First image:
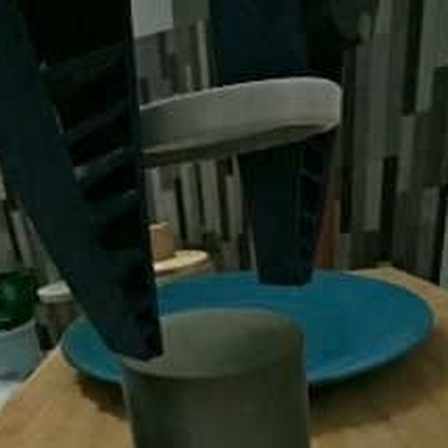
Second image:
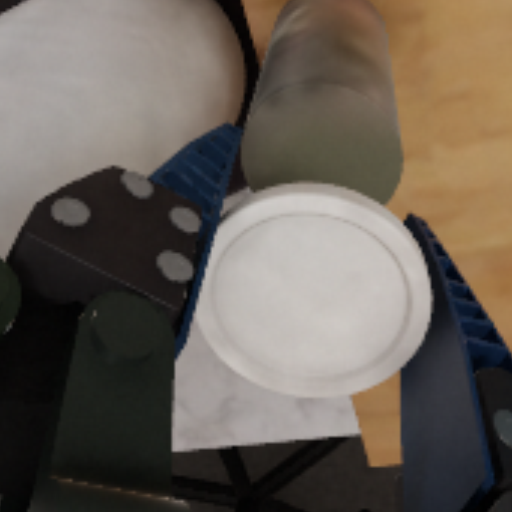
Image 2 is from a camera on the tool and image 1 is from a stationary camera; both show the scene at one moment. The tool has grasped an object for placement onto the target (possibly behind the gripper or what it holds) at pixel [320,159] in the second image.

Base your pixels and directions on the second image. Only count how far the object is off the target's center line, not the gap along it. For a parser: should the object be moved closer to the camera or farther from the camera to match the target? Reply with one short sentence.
It should be moved closer to the camera.
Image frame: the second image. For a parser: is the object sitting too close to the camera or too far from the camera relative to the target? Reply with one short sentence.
It is too far from the camera.
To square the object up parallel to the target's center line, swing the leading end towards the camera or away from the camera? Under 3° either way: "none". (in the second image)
none
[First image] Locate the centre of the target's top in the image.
(205, 335)
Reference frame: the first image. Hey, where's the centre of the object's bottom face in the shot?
(206, 151)
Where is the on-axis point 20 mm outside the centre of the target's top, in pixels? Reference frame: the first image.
(195, 239)
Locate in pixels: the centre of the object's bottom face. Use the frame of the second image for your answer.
(311, 281)
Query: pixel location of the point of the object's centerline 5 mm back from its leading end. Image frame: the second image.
(309, 302)
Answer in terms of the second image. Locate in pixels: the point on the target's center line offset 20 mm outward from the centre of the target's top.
(315, 212)
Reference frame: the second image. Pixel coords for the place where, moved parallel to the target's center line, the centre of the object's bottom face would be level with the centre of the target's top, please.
(320, 173)
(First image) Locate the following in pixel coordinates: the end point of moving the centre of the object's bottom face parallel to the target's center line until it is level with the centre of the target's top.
(222, 335)
